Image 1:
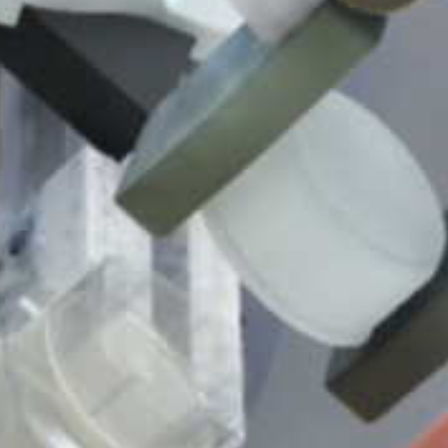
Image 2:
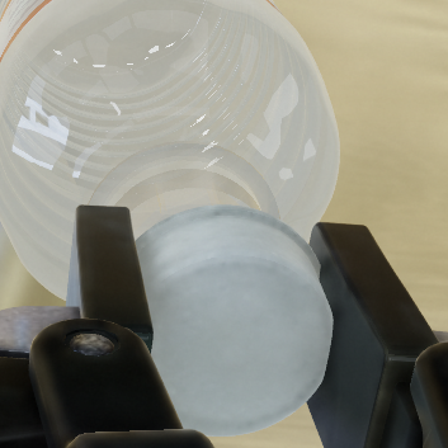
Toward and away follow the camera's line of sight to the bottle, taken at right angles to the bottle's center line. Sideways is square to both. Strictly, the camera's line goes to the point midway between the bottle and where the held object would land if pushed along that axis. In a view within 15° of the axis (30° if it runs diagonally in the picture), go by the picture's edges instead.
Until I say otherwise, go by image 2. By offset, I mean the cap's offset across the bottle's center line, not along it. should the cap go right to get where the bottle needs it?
no

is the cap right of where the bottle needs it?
yes

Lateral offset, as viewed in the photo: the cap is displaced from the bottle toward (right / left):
Right

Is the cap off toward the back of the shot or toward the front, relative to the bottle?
Toward the front
